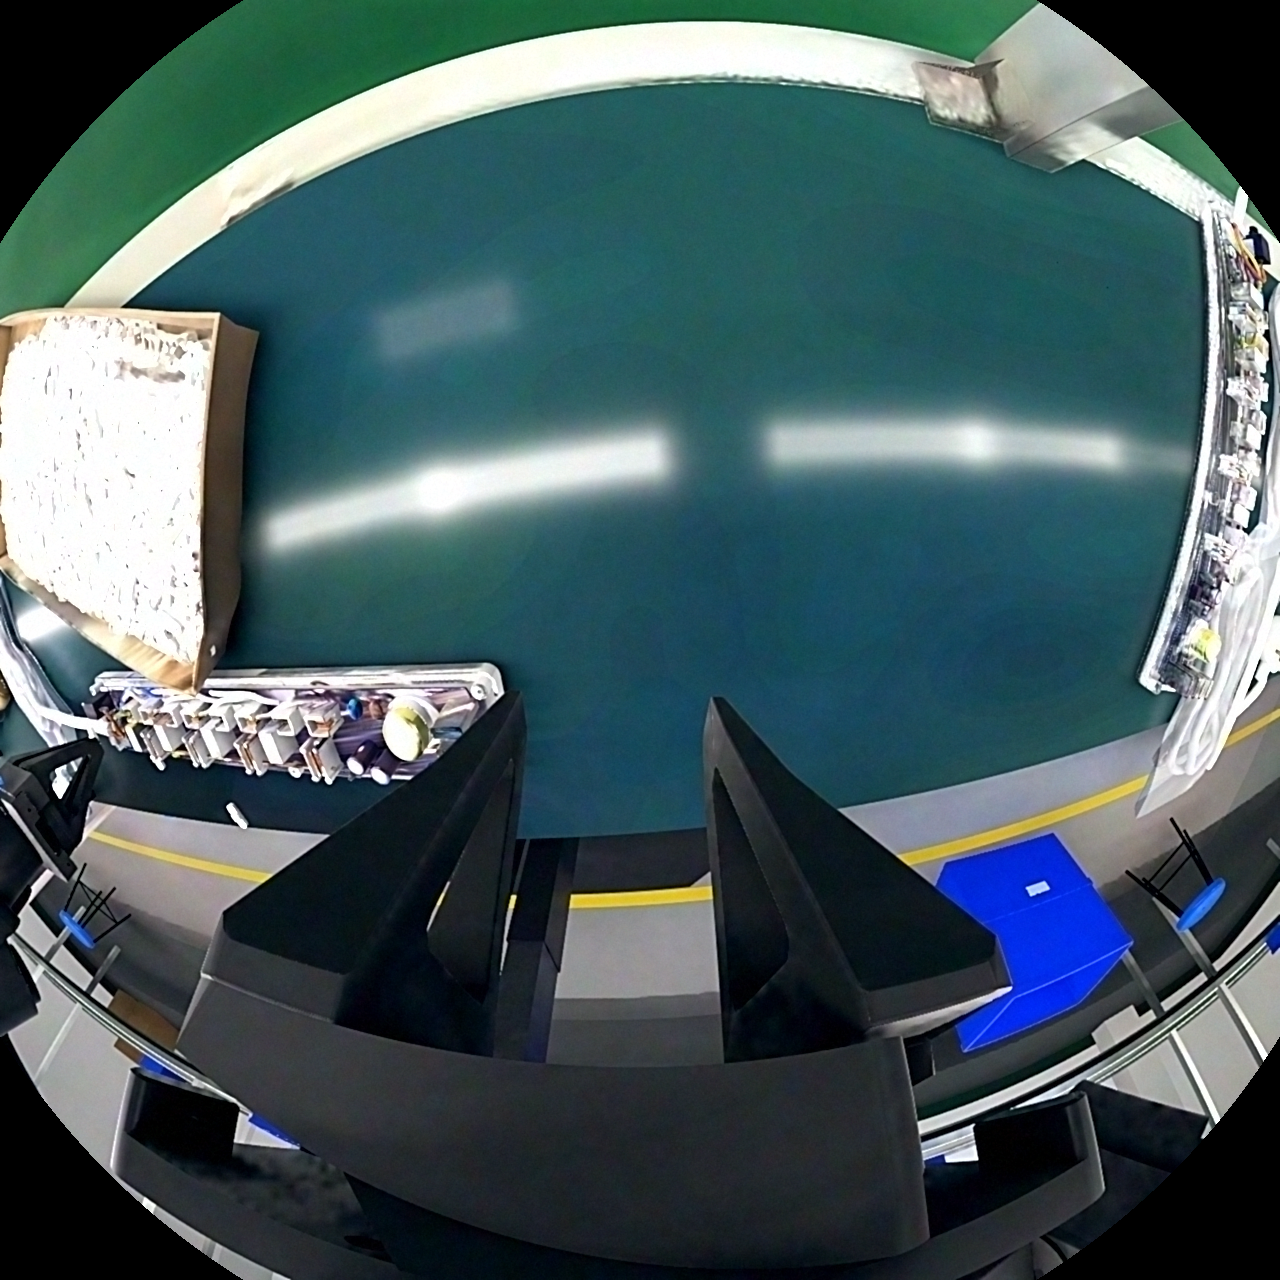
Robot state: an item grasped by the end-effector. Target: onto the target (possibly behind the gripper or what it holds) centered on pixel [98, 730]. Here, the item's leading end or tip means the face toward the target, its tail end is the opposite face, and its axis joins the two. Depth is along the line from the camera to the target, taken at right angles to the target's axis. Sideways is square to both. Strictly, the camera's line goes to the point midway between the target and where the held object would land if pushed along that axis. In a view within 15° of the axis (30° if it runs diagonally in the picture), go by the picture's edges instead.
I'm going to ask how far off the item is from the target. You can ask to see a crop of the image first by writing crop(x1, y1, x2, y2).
crop(40, 690, 140, 790)
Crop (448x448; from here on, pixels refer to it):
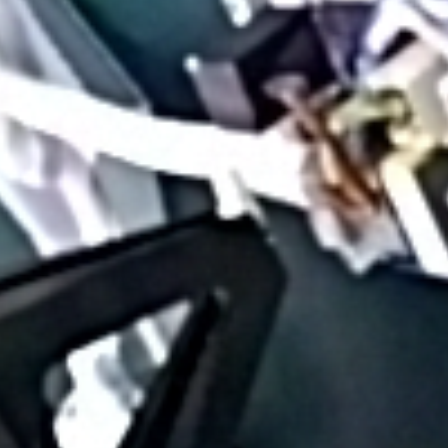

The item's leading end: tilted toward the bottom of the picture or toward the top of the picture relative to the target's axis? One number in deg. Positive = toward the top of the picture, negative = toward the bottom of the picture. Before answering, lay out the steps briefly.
Leading end at (251, 212)
10 mm back along its center line: (213, 242)
If it were straight, that would be at (213, 243)
The difference has a component of 1.2 px toward the top of the picture
At about 5.95 px/mm, that's 1.2 / 5.95 = 0.2 mm
Its tail end leans asin(0.2 / 10) = 1° that way, so its leading end points toward the bottom of the picture
Answer: -1

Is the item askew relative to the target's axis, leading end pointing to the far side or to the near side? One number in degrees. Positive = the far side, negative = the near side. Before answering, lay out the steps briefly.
If it were straight, the item would be seen about 68° from end-on
It's seen about 68° from end-on
Its tail end leans 68 - 68 = 0°
Answer: 0

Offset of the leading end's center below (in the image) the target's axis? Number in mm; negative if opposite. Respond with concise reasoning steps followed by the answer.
Leading end at (251, 212), target at (264, 181)
Gap along the axis ≈ 4.5 mm
Pushed straight on, it lands at (267, 198)
Its miss has a component of 15.7 px toward the bottom of the picture
Scale that way ≈ 5.84 px/mm
Offset = 15.7 / 5.84 = 2.7 mm
Answer: 2.7

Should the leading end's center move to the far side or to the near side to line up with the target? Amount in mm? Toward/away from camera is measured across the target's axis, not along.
Can't tell exactly from this view: probably between 5.0 mm to the near side and 5.0 mm to the far side. A closer look or another angle would help.

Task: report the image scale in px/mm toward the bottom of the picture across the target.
5.9

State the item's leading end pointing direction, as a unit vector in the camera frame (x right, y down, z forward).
[0.02, -0.38, 0.92]

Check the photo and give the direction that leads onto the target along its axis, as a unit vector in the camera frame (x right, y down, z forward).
[0.01, -0.40, 0.92]
